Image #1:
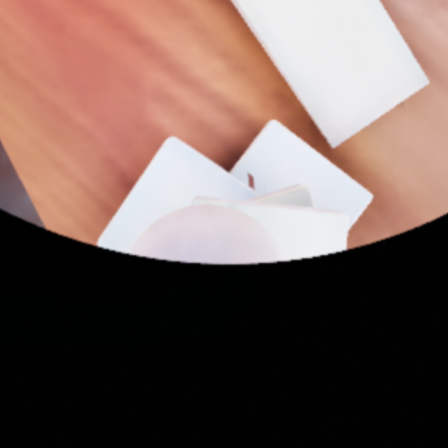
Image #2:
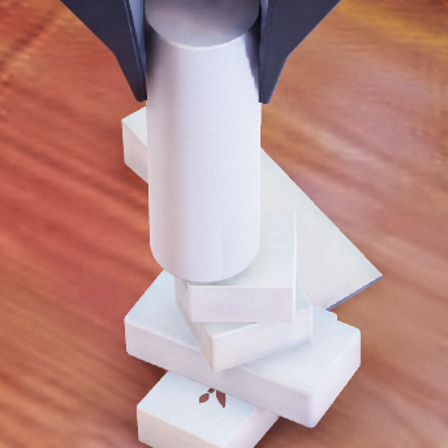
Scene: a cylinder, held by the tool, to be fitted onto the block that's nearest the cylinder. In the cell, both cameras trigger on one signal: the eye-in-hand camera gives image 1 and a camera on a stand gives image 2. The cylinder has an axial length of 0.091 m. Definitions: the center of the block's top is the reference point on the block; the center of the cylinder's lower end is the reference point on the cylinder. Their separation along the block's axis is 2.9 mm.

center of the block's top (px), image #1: [262, 287]
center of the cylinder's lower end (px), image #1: [206, 287]
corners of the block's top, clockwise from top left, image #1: [191, 197], [350, 213], [333, 376], [174, 361]
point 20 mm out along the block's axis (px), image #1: [268, 302]
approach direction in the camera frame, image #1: [-0.02, 0.02, 1.00]
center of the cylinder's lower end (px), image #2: [205, 242]
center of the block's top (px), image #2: [242, 248]
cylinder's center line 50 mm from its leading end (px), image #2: [200, 117]
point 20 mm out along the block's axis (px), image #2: [240, 196]
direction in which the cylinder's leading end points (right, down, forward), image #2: [-0.01, 0.66, 0.75]
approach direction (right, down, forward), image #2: [0.00, 0.70, 0.72]
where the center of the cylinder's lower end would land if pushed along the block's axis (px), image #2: [205, 250]
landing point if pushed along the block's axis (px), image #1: [206, 285]
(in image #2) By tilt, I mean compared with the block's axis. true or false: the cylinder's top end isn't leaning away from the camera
true
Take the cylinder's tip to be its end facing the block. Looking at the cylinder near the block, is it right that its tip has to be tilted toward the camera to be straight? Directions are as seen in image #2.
Yes
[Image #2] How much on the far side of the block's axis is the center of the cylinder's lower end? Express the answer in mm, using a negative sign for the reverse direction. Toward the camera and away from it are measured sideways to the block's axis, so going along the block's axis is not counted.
-0.1
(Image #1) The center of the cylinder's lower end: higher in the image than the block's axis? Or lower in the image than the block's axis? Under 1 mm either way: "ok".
ok
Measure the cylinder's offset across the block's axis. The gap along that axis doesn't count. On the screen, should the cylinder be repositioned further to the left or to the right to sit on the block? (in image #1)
It should be repositioned further to the right.
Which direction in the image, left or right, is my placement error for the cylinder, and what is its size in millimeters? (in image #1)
Left, 10.2 mm
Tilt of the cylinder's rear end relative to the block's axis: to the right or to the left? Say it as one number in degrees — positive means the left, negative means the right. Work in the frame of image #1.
-0.3
